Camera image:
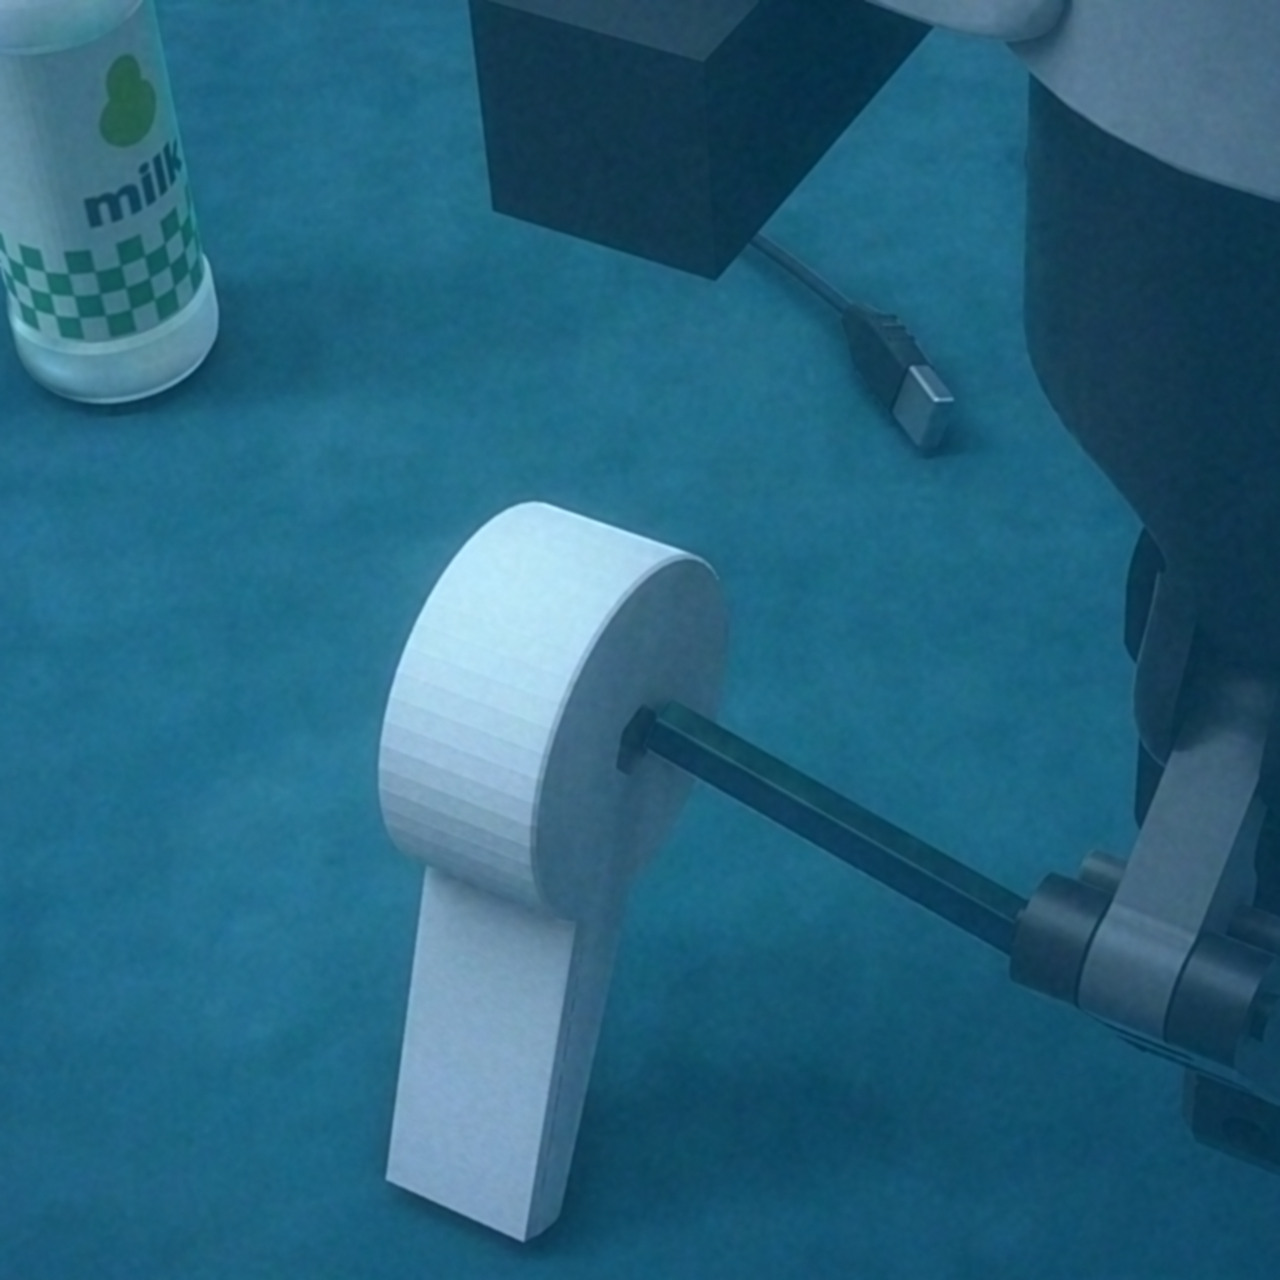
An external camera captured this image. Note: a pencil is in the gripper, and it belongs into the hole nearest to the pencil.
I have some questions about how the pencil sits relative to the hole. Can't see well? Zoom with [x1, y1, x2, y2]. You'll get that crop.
[610, 580, 910, 880]
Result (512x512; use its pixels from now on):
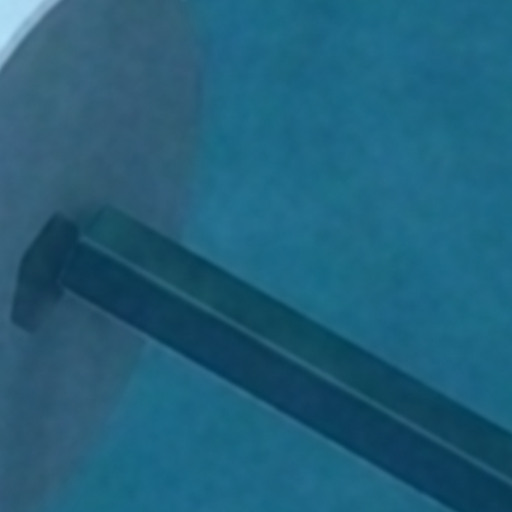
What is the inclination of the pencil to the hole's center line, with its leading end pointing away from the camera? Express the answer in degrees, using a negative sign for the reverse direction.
-12
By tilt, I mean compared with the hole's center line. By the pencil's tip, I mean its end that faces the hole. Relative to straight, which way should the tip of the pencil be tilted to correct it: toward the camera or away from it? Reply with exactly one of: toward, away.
away
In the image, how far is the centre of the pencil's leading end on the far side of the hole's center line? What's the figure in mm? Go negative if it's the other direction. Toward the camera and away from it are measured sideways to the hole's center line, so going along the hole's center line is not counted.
0.4
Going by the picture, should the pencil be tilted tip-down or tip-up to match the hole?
tip-down
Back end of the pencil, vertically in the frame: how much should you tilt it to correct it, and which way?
9°, up
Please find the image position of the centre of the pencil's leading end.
(83, 246)
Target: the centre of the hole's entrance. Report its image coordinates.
(44, 273)
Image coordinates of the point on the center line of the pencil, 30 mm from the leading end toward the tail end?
(412, 433)
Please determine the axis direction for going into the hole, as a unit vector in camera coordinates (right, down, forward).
[-0.86, -0.31, 0.40]
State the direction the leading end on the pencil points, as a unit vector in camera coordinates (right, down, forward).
[-0.85, -0.48, 0.21]
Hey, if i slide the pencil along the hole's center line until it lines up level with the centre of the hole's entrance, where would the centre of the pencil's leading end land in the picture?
(60, 237)
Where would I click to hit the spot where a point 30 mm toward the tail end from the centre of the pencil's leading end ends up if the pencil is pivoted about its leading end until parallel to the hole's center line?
(421, 371)
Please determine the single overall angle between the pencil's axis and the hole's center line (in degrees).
15°
